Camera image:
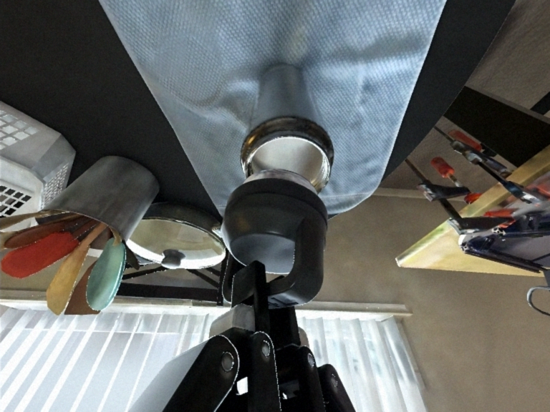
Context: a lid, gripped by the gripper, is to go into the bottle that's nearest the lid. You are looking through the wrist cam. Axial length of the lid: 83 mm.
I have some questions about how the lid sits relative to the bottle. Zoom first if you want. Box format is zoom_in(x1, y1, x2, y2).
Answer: zoom_in(180, 120, 400, 340)
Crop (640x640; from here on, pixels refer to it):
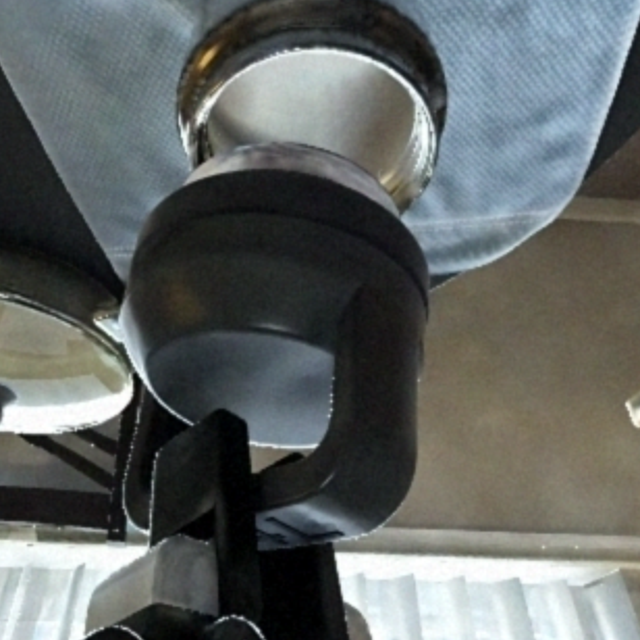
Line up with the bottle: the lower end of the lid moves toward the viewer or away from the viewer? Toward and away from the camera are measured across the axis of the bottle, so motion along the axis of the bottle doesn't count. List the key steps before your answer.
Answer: Leading end at [286, 235], bottle at [311, 164]
Gap along the axis ≈ 15.0 mm
Pushed straight in, it lands at [286, 201]
Its miss has a component of 36.2 px away from the viewer
Scale that way ≈ 2.5 px/mm
Offset = 36.2 / 2.5 = 14.5 mm
Answer: toward
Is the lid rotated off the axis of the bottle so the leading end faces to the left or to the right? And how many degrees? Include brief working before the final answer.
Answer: Leading end at [286, 235]
50 mm back along its center line: [263, 387]
If it were straight, that would be at [287, 390]
The difference has a component of 23.3 px to the left
At about 4.24 px/mm, that's 23.3 / 4.24 = 5.5 mm
Its tail end leans asin(5.5 / 50) = 6° that way, so its leading end points to the right
Answer: right, 6 degrees
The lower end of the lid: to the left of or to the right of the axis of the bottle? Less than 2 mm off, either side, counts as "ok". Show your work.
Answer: Leading end at [286, 235], bottle at [311, 164]
Gap along the axis ≈ 15.0 mm
Pushed straight in, it lands at [286, 201]
Its miss has a component of 26.5 px to the left
Scale that way ≈ 3.27 px/mm
Offset = 26.5 / 3.27 = 8.1 mm
Answer: left
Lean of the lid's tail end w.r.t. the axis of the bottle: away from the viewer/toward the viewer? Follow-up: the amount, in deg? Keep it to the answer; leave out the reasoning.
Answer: toward, 1 degree
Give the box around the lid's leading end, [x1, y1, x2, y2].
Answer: [175, 141, 401, 305]
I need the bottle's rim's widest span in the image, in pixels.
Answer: 239 px
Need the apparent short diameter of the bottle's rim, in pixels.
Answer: 192 px
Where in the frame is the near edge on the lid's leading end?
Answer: [281, 141]
